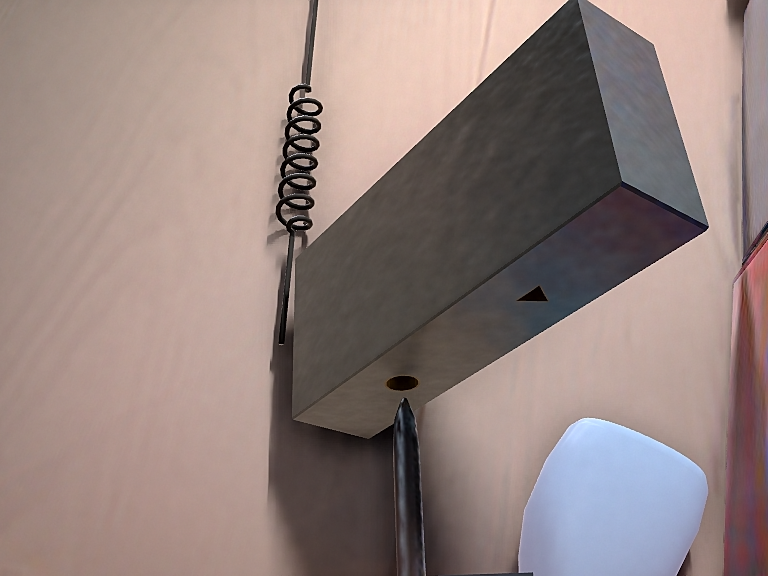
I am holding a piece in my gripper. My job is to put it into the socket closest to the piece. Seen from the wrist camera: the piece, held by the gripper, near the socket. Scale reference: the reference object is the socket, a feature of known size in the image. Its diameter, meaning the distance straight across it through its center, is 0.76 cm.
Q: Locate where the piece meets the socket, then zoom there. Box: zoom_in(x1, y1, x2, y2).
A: zoom_in(320, 340, 480, 500)
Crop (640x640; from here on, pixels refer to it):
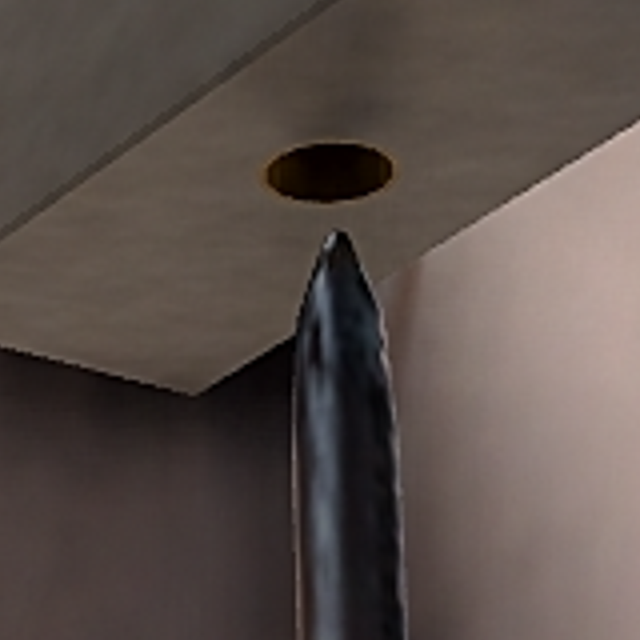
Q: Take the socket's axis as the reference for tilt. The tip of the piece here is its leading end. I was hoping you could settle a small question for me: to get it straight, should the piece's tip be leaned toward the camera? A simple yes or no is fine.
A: Yes
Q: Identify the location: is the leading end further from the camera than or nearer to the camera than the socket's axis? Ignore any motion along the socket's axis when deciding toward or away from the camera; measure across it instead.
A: further
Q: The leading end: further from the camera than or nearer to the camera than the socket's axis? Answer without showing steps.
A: further
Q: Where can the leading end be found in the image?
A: (336, 233)
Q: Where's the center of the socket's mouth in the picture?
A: (329, 173)
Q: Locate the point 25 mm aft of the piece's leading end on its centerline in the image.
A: (353, 619)
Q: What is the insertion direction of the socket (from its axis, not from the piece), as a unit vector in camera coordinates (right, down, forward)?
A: [-0.04, -0.83, 0.55]
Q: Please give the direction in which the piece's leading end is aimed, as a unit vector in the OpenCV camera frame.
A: [-0.02, -0.75, 0.66]
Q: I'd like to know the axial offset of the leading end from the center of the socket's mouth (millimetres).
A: 2 mm
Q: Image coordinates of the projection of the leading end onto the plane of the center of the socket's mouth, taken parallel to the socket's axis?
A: (334, 198)
